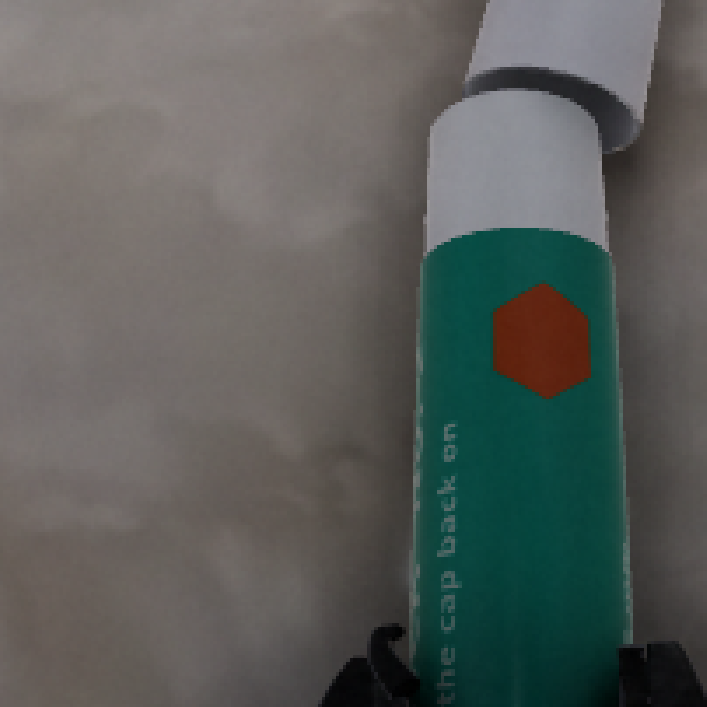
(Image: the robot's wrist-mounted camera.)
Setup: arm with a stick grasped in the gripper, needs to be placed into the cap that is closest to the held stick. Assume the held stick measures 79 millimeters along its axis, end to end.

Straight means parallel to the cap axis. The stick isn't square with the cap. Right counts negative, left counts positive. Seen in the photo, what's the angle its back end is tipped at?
-13°

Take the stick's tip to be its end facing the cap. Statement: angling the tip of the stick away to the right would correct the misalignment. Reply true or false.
true

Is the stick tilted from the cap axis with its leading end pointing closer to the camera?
No

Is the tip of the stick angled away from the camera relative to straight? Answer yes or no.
yes
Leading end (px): (514, 135)
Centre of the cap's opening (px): (550, 113)
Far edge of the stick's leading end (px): (507, 178)
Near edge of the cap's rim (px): (561, 72)
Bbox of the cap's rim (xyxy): [468, 68, 635, 153]
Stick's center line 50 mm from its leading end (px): (521, 617)
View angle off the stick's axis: 57°
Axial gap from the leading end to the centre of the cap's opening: 3.3 mm
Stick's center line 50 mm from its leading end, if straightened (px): (392, 607)
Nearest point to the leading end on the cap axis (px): (544, 140)
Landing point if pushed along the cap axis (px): (521, 108)
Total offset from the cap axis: 3.2 mm
